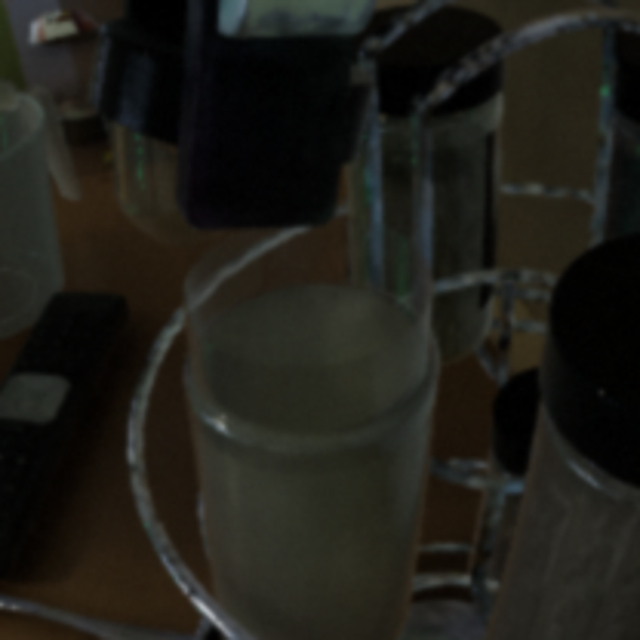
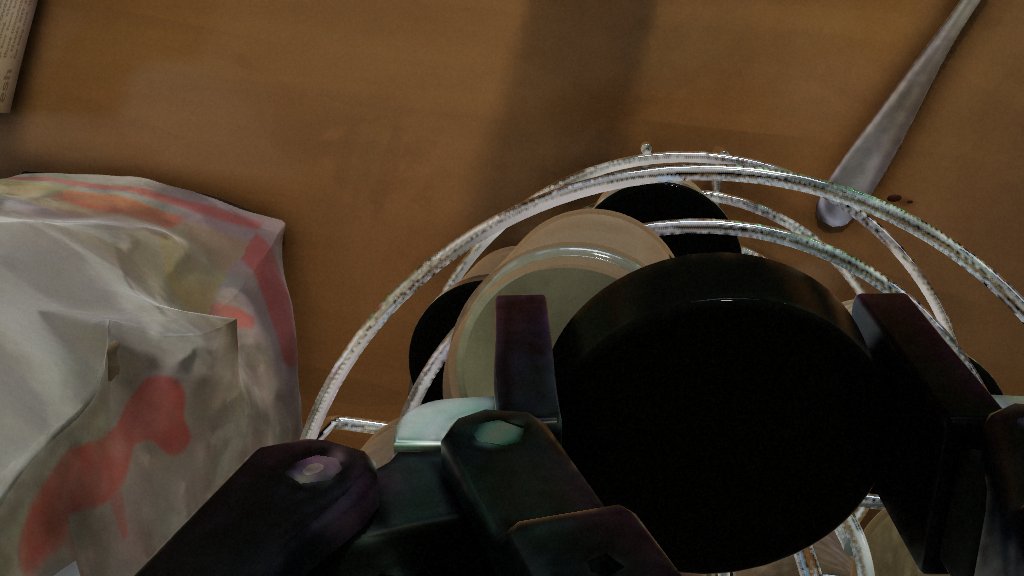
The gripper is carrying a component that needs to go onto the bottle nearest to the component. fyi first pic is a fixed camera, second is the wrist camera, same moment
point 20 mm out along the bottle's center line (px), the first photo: (303, 248)
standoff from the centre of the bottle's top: 34.0 mm
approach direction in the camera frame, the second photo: [0.11, -0.15, 0.98]
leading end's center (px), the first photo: (224, 121)
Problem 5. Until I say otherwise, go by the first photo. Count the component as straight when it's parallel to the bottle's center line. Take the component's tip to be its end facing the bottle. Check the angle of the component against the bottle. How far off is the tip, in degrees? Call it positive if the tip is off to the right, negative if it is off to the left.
-19.4°
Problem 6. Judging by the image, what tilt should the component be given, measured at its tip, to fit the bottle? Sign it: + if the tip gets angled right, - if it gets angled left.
19.4°
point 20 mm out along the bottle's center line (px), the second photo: (564, 400)
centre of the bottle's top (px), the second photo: (571, 371)
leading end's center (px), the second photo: (704, 393)
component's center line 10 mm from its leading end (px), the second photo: (714, 438)
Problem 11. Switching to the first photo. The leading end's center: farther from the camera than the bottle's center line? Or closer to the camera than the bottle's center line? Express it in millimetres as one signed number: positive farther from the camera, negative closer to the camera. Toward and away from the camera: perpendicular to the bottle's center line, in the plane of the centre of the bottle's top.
18.4
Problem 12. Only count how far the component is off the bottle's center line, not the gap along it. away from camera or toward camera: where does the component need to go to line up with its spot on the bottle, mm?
toward camera, 18.4 mm
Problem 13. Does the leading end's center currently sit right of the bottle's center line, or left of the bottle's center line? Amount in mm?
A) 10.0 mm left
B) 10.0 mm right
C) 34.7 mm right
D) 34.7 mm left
A
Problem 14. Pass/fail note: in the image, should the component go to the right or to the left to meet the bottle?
To the right
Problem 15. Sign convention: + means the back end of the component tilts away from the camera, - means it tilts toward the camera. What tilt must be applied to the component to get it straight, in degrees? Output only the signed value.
-11.8
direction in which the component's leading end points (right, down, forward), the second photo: [0.00, -0.51, 0.86]
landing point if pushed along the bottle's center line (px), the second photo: (694, 345)
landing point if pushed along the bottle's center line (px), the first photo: (247, 291)
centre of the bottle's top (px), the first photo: (310, 350)
